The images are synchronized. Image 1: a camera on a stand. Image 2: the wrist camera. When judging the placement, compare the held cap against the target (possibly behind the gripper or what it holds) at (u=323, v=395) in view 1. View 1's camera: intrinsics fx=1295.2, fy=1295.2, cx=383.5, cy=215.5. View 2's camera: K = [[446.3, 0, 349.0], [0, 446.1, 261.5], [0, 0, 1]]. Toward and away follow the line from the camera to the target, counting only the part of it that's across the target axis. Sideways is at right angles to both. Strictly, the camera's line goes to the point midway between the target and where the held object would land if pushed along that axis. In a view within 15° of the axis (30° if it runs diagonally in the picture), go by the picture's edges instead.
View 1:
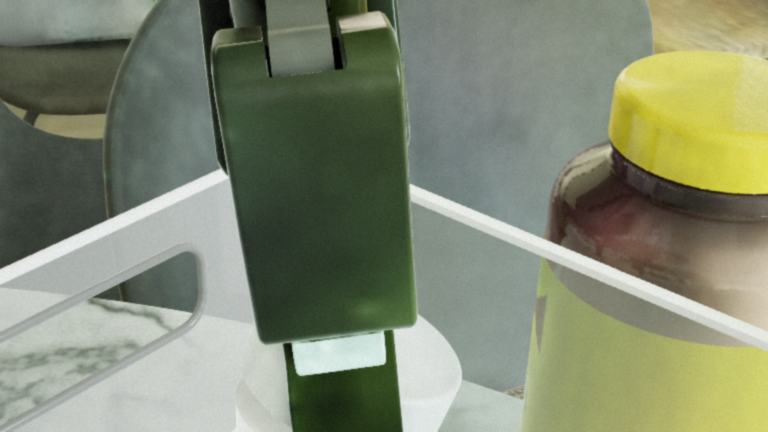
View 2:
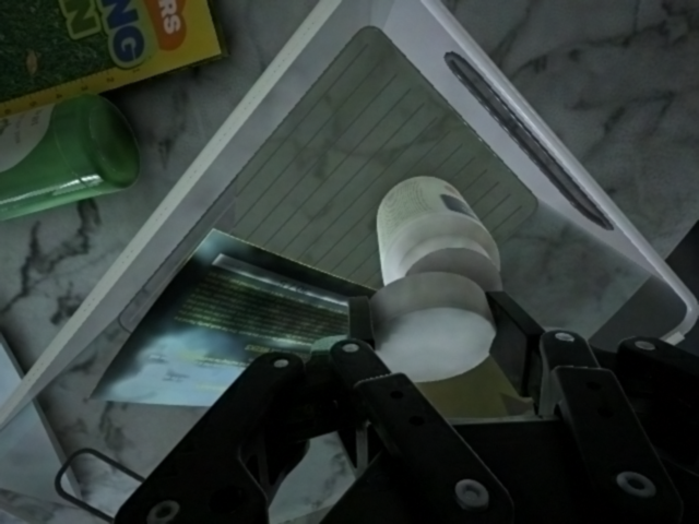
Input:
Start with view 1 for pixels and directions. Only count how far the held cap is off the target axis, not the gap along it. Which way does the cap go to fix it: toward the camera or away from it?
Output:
Away from the camera, 11 mm.
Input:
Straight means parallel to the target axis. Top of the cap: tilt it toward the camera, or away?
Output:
Toward
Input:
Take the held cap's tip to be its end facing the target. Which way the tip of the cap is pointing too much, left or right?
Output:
It points too much to the left.
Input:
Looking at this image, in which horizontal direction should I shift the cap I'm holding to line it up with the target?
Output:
To the left.
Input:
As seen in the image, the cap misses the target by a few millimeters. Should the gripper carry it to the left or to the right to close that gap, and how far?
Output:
To the left, 4 mm
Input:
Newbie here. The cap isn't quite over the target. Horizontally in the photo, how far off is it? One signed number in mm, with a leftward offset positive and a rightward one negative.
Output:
-4 mm
